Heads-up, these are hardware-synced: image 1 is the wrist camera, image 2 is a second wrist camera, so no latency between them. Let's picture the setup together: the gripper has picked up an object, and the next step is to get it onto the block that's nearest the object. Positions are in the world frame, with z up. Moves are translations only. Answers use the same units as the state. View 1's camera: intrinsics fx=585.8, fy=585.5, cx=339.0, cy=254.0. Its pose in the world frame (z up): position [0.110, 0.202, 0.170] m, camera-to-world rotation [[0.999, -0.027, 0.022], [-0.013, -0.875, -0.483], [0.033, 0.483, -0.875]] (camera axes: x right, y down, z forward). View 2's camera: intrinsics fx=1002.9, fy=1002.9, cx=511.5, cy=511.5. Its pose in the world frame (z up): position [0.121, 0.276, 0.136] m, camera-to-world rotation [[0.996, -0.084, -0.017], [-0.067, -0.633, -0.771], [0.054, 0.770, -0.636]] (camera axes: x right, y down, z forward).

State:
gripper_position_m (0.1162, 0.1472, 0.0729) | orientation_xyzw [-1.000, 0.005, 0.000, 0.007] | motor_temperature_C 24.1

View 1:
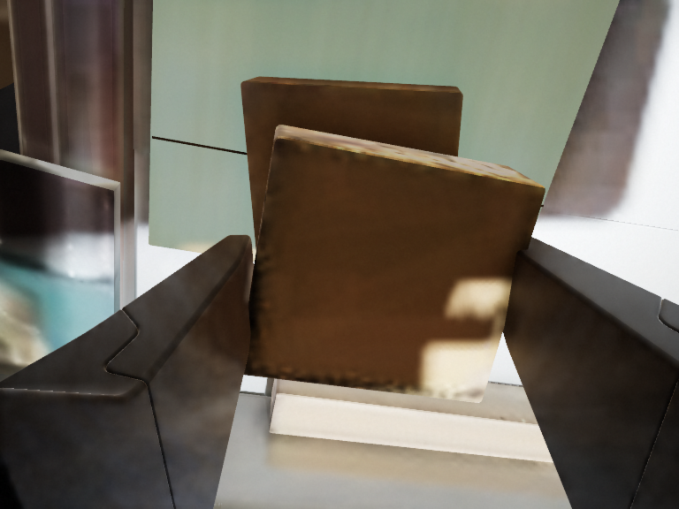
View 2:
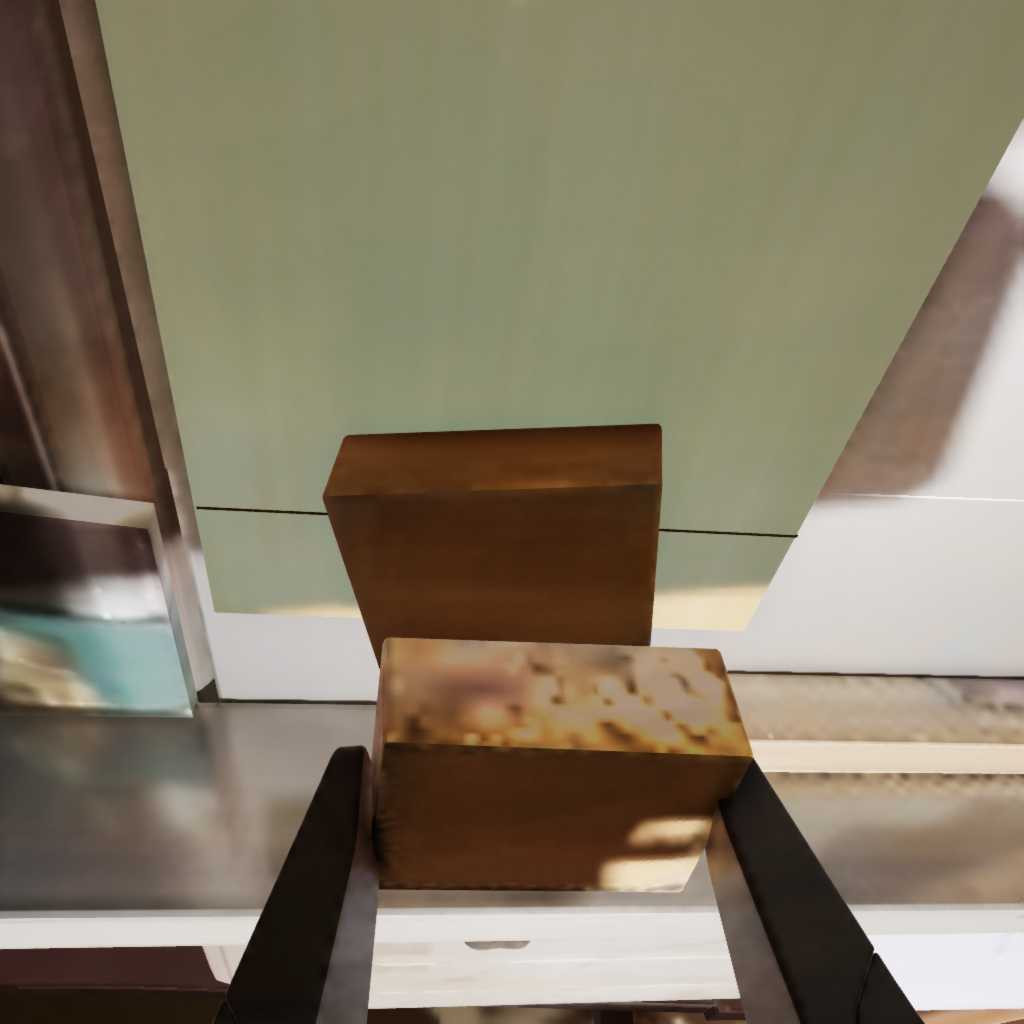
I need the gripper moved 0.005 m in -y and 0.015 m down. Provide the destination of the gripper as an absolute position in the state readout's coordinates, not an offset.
(0.1162, 0.1422, 0.0579)

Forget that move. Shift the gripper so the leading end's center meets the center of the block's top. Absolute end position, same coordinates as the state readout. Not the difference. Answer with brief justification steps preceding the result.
Now at (0.1162, 0.1472, 0.0729)
Move by (-0.0028, 0.0058, -0.0204)
x: 0.1162 - 0.0028 = 0.1134
y: 0.1472 + 0.0058 = 0.1530
z: 0.0729 - 0.0204 = 0.0525
Answer: (0.1134, 0.1530, 0.0525)
